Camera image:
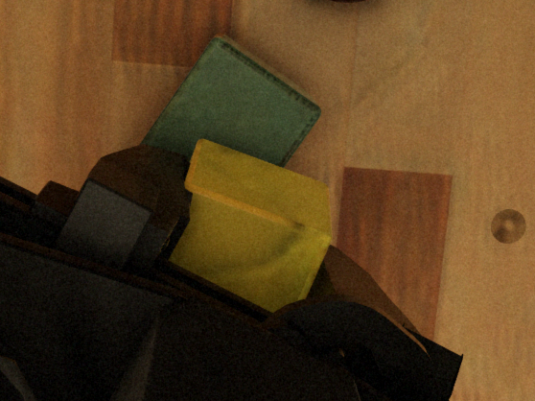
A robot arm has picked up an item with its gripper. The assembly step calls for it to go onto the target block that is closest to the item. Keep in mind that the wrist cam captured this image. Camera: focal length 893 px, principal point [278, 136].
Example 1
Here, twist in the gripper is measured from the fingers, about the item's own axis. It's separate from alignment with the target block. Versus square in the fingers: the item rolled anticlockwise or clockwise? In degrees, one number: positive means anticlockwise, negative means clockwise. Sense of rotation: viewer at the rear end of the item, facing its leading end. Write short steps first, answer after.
Across its leading end, its midline runs from [175, 197] to [304, 243]
Square in the fingers, that would run from [179, 189] to [299, 251]
So it's rolled about 8° anticlockwise
Answer: 8
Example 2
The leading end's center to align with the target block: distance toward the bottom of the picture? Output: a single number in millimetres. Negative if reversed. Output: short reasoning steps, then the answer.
Leading end at [240, 220], target block at [191, 186]
Gap along the axis ≈ 11.6 mm
Pushed straight on, it lands at [241, 207]
Its miss has a component of 21.5 px toward the bottom of the picture
Scale that way ≈ 4.36 px/mm
Offset = 21.5 / 4.36 = 4.9 mm
Answer: -4.9
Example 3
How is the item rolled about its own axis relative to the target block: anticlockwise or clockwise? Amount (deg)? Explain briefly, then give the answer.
Across its leading end, its midline runs from [175, 197] to [304, 243]
Matched to the target block, that would run from [183, 183] to [296, 256]
So it's rolled about 14° anticlockwise
Answer: Anticlockwise, 14 degrees
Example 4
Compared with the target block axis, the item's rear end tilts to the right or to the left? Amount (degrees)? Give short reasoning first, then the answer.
Leading end at [240, 220]
20 mm back along its center line: [236, 261]
If it were straight, that would be at [239, 247]
The difference has a component of 3.3 px to the left
At about 5.27 px/mm, that's 3.3 / 5.27 = 0.6 mm
Its rear end leans asin(0.6 / 20) = 2° that way, so its leading end points to the right
Answer: Left, 2 degrees
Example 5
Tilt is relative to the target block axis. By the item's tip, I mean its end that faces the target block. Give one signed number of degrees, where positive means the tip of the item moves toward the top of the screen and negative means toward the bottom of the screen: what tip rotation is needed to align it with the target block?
-8
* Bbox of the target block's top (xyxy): [59, 34, 325, 330]
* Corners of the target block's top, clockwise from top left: [214, 34], [325, 111], [168, 330], [59, 259]
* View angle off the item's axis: 23 degrees
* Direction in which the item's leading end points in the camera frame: [0.00, -0.29, 0.96]
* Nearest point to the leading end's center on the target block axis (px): [187, 198]
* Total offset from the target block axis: 12.1 mm
